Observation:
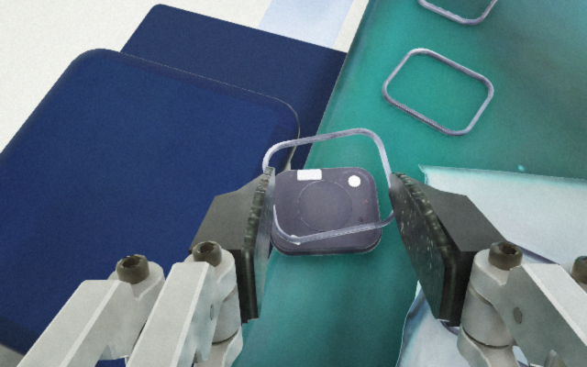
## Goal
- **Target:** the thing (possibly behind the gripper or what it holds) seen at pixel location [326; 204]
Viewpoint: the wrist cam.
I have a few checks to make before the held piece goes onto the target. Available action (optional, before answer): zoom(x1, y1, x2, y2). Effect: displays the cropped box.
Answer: zoom(260, 100, 440, 280)
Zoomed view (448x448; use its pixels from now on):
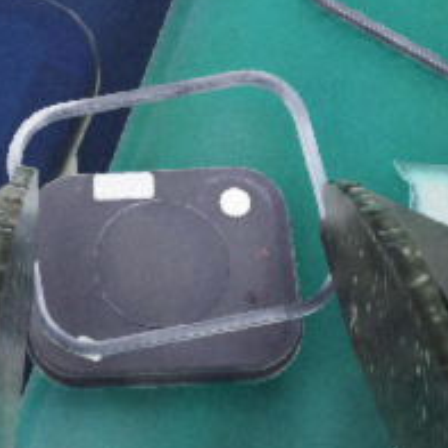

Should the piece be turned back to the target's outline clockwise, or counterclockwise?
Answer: clockwise

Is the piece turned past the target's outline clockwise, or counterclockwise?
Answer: counterclockwise

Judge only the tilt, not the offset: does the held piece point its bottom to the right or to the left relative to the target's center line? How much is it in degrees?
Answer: left, 1°

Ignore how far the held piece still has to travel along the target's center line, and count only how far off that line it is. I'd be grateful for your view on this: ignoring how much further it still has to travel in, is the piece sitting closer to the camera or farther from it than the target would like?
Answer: farther

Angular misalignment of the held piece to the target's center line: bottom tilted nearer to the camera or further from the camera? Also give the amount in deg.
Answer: further, 6°

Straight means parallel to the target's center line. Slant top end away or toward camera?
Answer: away

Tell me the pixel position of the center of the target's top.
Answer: (165, 260)

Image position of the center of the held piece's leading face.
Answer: (172, 209)

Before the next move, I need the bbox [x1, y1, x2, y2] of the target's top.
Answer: [39, 169, 297, 360]

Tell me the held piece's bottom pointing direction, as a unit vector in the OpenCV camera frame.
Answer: [0.03, 0.30, 0.95]

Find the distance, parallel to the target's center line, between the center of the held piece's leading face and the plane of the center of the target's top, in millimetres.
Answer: 12 mm

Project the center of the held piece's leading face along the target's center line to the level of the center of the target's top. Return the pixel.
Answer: (168, 241)

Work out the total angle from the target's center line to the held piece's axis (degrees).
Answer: 7°
